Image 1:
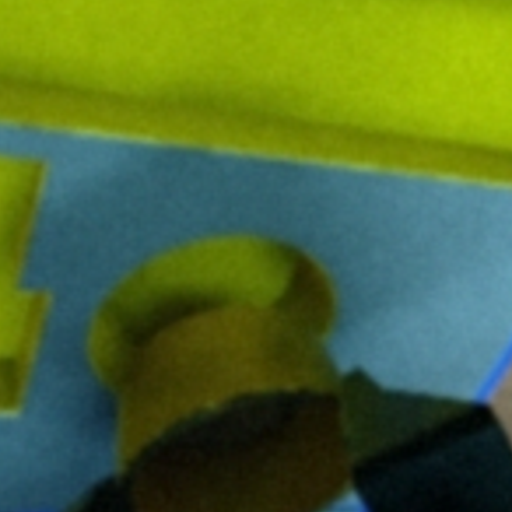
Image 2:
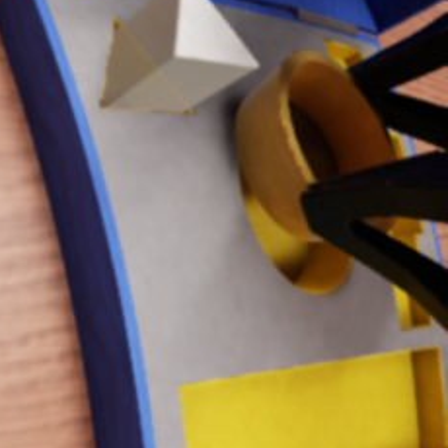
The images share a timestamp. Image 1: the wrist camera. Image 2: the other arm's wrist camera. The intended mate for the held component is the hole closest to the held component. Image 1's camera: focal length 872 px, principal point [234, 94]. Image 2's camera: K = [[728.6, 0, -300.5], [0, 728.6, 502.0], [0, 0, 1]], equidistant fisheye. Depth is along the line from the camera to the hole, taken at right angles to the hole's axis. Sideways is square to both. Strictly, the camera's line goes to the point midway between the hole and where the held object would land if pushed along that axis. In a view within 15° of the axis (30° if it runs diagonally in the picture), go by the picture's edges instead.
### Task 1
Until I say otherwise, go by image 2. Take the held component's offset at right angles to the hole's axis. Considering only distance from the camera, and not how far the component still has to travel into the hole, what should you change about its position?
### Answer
Move it farther from the camera
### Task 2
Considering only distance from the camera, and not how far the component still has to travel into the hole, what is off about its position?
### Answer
It is too close to the camera
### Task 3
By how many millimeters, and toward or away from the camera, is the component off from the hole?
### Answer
1.9 mm toward the camera.
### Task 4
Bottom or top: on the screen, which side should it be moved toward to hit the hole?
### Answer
bottom
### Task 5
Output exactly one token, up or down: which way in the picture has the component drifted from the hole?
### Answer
up
